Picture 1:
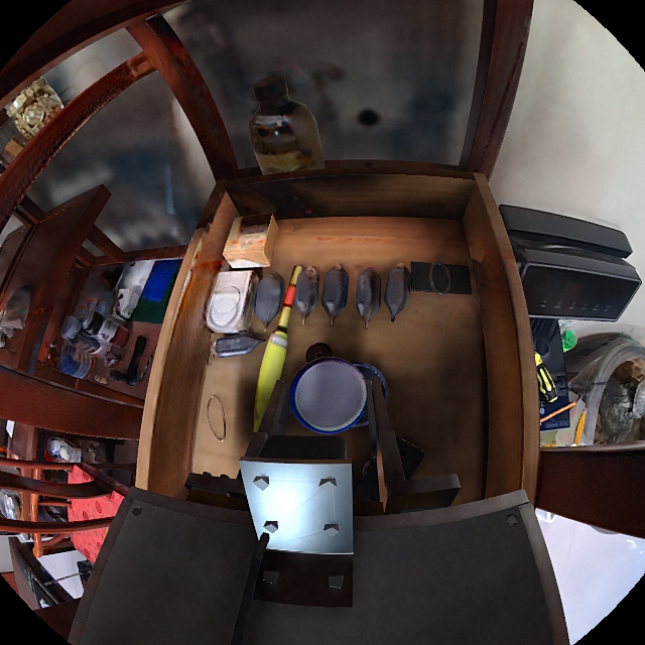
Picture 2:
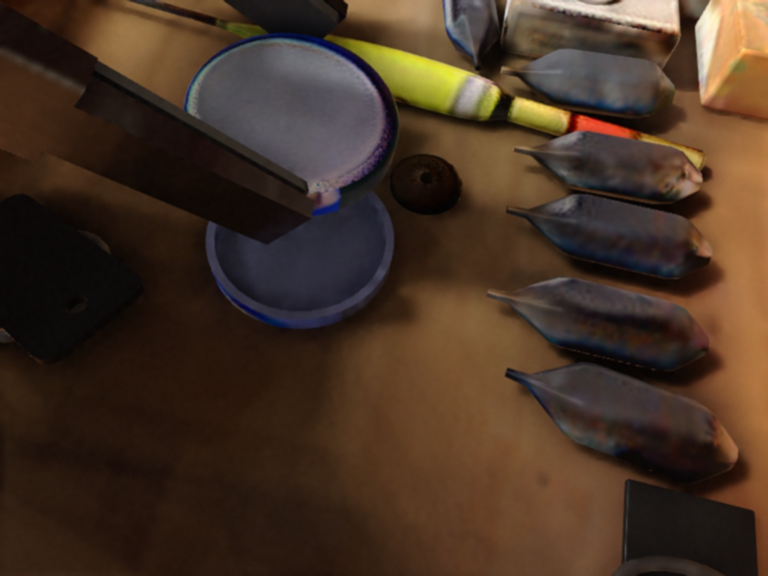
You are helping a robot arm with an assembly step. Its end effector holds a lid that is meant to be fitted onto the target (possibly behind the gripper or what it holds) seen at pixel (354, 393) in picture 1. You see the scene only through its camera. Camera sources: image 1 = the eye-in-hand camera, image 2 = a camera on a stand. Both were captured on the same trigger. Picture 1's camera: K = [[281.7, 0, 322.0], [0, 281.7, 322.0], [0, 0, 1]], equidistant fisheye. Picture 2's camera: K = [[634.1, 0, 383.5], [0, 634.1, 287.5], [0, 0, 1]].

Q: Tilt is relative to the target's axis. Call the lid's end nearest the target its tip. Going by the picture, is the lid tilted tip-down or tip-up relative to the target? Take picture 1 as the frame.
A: tip-down
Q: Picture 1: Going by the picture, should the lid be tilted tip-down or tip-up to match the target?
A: tip-up
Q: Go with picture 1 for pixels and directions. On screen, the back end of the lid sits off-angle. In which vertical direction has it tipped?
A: Up
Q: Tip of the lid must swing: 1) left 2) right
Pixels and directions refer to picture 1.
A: 2
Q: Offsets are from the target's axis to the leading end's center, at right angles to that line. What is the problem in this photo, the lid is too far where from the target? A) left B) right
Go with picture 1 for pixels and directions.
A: A
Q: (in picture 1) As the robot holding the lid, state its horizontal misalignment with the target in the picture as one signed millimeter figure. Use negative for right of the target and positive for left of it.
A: +15.0 mm
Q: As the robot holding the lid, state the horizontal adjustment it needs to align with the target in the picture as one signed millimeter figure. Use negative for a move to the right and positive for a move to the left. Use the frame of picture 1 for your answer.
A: -15.0 mm
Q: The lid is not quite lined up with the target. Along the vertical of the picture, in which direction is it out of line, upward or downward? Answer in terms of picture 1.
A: Downward
